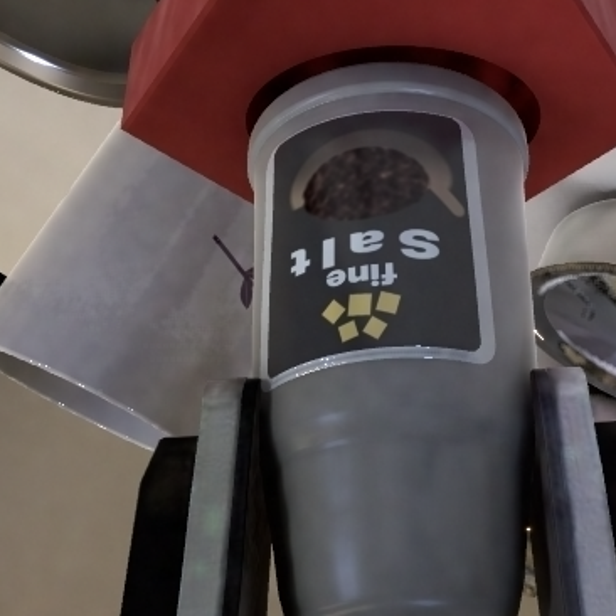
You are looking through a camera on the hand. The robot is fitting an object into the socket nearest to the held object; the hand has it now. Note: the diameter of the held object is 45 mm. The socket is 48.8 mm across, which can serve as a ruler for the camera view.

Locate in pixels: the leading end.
(389, 149)

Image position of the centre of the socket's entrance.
(394, 128)

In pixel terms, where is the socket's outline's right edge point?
(539, 125)

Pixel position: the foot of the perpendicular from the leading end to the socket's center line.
(395, 151)

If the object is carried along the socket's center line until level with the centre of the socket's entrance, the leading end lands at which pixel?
(388, 126)

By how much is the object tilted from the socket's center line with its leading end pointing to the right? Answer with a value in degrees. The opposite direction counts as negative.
0

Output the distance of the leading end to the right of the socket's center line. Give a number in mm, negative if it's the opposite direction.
-1.0

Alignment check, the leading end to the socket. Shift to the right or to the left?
Right

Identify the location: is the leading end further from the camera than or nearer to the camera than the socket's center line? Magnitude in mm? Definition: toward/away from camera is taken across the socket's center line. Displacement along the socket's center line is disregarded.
Nearer, 0.5 mm

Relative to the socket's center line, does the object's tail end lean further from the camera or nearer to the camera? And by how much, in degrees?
Nearer, 9°

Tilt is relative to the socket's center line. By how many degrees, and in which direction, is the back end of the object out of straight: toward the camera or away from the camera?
9°, toward the camera
